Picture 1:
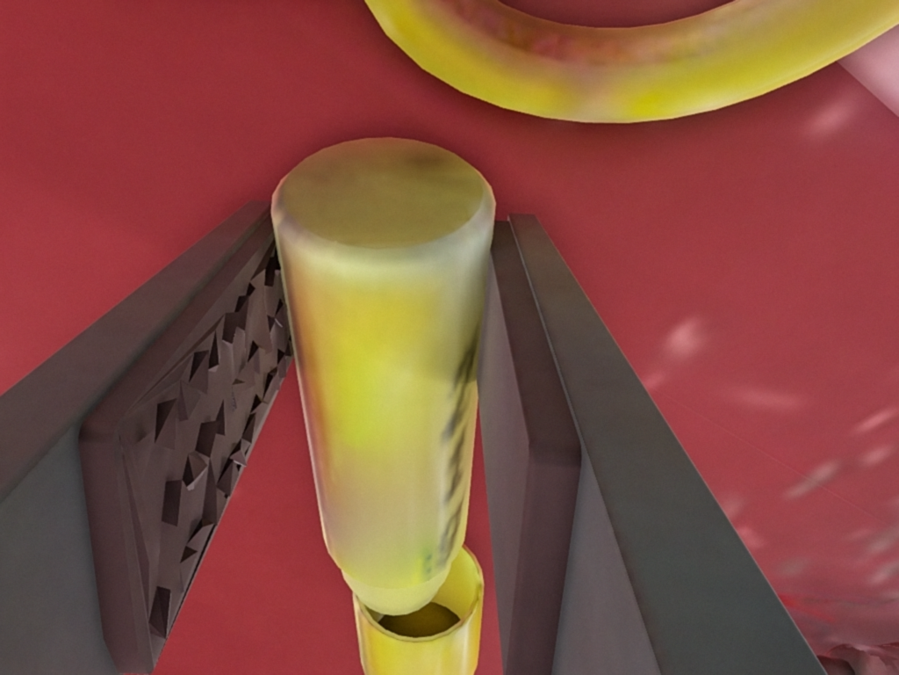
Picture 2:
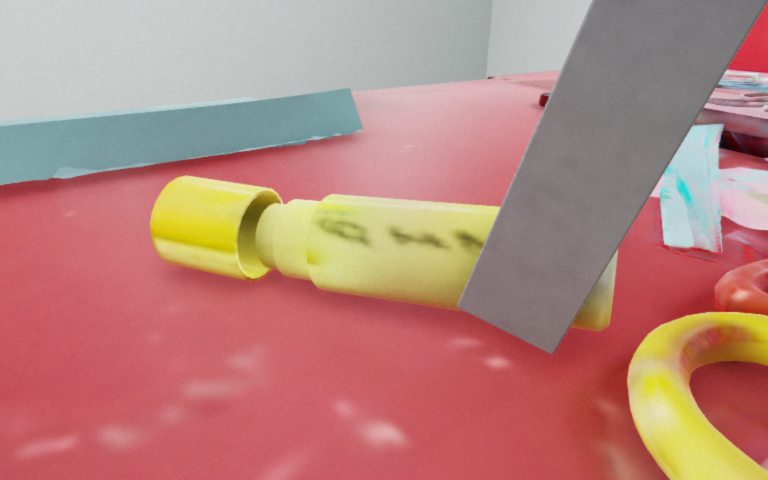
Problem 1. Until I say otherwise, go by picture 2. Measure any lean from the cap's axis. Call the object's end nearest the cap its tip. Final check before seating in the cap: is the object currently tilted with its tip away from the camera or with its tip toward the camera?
It is tilted with its tip 3° away from the camera.
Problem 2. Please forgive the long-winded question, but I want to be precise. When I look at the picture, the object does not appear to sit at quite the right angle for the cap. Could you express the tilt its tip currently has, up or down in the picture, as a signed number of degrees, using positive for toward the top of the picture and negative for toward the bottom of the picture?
-3°
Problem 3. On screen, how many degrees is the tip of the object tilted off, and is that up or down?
3°, down
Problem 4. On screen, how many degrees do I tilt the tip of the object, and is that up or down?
3°, up
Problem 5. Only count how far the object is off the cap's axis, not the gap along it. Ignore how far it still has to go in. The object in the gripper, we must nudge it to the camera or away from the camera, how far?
To the camera, 4.4 mm.
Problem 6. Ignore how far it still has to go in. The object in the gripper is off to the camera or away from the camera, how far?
Away from the camera, 4.4 mm.
